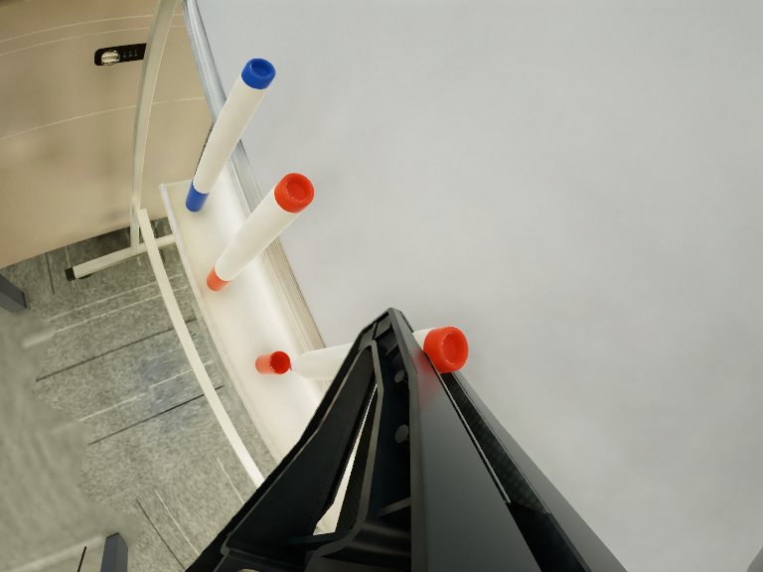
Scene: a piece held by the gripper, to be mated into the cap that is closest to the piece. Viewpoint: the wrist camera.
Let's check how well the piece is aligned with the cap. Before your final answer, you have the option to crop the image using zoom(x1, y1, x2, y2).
zoom(240, 320, 340, 420)
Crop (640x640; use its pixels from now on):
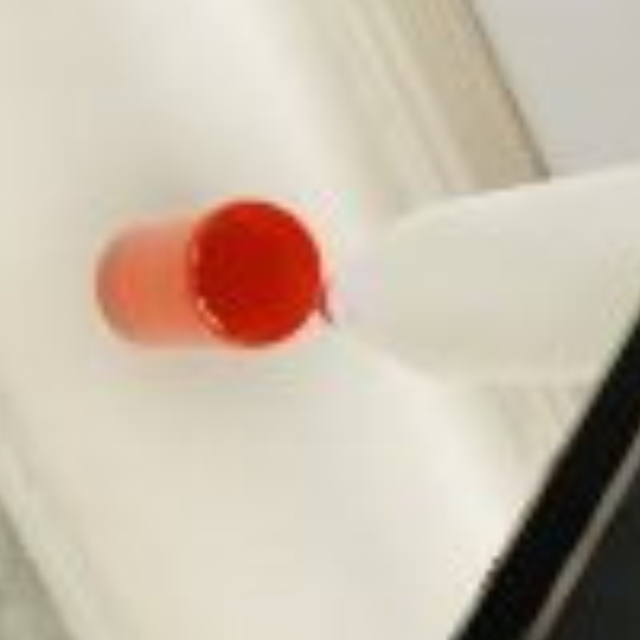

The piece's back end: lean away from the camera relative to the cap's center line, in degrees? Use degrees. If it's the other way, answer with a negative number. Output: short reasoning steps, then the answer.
If it were straight, the piece would be seen about 22° from end-on
It's seen about 21° from end-on
Its back end leans 22 - 21 = 1° nearer to the camera, so its leading end points further from the camera
Answer: -1

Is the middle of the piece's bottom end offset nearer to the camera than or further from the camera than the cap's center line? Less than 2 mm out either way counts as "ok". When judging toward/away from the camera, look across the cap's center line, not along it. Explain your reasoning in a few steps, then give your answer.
Leading end at (326, 303), cap at (255, 273)
Gap along the axis ≈ 3.7 mm
Pushed straight in, it lands at (306, 304)
Its miss has a component of 46.2 px further from the camera
Scale that way ≈ 13.26 px/mm
Offset = 46.2 / 13.26 = 3.5 mm
Answer: further

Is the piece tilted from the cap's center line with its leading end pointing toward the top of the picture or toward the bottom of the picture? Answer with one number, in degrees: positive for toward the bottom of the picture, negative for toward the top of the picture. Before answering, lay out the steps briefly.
Leading end at (326, 303)
30 mm back along its center line: (514, 286)
If it were straight, that would be at (524, 285)
The difference has a component of 0.4 px toward the top of the picture
At about 17.34 px/mm, that's 0.4 / 17.34 = 0.0 mm
Its back end leans asin(0.0 / 30) = 0° that way
Answer: 0

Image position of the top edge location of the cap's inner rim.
(248, 209)

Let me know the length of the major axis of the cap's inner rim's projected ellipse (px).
128 px

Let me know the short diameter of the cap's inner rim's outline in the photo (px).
119 px

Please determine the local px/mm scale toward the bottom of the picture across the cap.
14.3

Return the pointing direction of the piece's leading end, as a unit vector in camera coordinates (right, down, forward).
[-0.58, 0.23, 0.78]

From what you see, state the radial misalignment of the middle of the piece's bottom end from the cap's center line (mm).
4.3 mm
